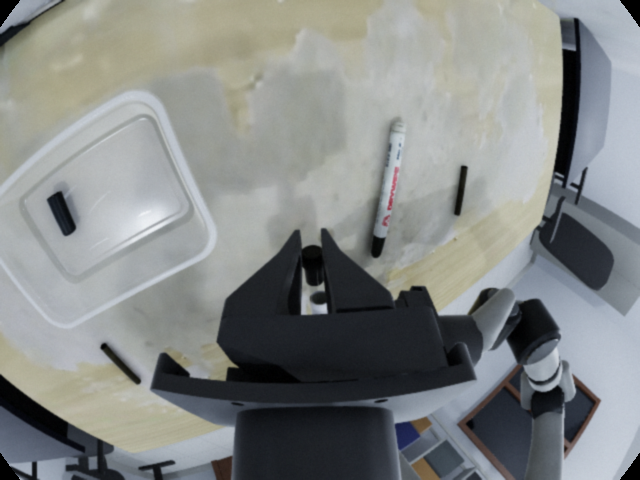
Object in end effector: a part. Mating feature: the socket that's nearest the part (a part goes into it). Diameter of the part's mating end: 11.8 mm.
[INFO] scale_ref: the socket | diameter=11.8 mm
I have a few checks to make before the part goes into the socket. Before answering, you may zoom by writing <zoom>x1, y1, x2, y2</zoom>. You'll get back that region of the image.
<zoom>250, 210, 350, 310</zoom>
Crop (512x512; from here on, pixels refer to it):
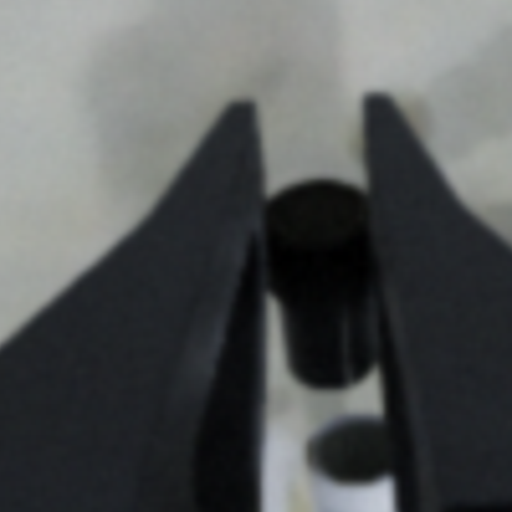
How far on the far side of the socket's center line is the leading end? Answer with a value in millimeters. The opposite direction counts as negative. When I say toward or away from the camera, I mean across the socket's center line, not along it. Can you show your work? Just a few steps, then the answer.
Leading end at (332,359), socket at (357,448)
Gap along the axis ≈ 16.4 mm
Pushed straight in, it lands at (342,451)
Its miss has a component of 0.6 px to the near side
Scale that way ≈ 5.32 px/mm
Offset = 0.6 / 5.32 = 0.1 mm
Answer: -0.1
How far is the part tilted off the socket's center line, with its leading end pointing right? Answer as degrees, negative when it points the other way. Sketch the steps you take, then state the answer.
Leading end at (332,359)
20 mm back along its center line: (319,237)
If it were straight, that would be at (318,231)
The difference has a component of 0.2 px right
At about 8.63 px/mm, that's 0.2 / 8.63 = 0.0 mm
Its back end leans asin(0.0 / 20) = 0° that way
Answer: 0
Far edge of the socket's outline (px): (354,417)
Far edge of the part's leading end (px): (329,327)
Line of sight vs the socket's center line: 45 deg
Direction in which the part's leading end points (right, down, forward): [0.06, 0.80, 0.59]
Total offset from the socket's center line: 2.1 mm
